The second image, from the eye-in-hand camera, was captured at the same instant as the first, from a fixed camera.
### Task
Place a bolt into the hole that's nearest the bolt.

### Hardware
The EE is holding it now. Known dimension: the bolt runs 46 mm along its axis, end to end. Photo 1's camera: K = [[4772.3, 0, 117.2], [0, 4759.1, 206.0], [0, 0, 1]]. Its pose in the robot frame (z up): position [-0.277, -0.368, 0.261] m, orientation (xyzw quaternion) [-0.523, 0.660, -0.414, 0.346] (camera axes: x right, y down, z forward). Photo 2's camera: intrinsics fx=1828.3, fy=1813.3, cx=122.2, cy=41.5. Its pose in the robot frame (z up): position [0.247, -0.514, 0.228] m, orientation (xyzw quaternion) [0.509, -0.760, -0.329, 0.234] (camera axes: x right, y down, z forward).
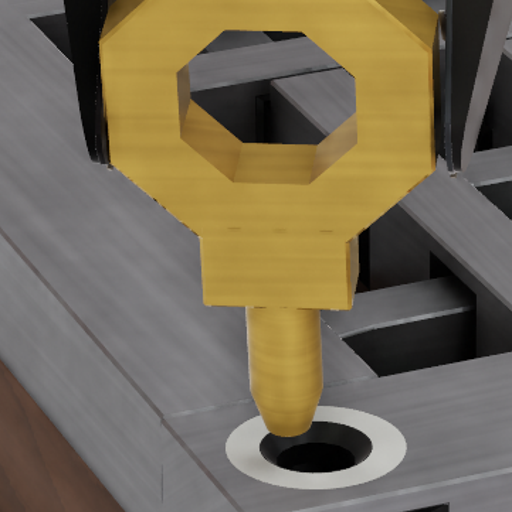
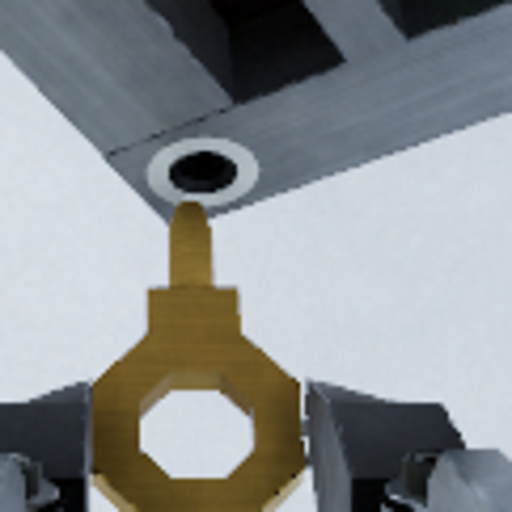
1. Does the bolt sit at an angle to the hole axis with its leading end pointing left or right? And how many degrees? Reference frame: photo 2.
1.3 degrees right

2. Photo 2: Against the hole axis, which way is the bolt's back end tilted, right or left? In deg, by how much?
1.3 degrees left

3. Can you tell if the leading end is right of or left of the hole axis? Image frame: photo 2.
left

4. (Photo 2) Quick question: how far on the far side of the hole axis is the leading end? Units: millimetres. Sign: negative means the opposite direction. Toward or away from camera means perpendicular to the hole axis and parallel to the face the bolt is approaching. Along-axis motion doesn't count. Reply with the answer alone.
2.8

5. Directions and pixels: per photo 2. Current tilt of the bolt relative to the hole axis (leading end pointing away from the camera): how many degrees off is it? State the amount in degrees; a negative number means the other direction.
-7.7

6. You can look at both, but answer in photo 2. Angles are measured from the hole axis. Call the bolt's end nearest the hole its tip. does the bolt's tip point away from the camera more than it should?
no
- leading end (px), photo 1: (288, 426)
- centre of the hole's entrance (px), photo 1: (315, 447)
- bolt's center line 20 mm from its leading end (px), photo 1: (278, 222)
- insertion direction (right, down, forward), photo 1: [0.02, 0.91, 0.42]
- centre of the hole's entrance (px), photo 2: (202, 173)
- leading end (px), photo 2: (189, 205)
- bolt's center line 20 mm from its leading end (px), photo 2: (193, 341)
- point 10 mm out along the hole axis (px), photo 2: (206, 233)
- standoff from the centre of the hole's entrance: 3.3 mm
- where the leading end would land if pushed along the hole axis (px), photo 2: (188, 186)
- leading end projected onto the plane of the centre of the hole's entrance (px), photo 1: (288, 461)

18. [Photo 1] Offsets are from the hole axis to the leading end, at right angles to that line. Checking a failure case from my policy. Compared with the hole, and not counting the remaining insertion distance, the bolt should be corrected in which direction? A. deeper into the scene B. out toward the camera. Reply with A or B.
A
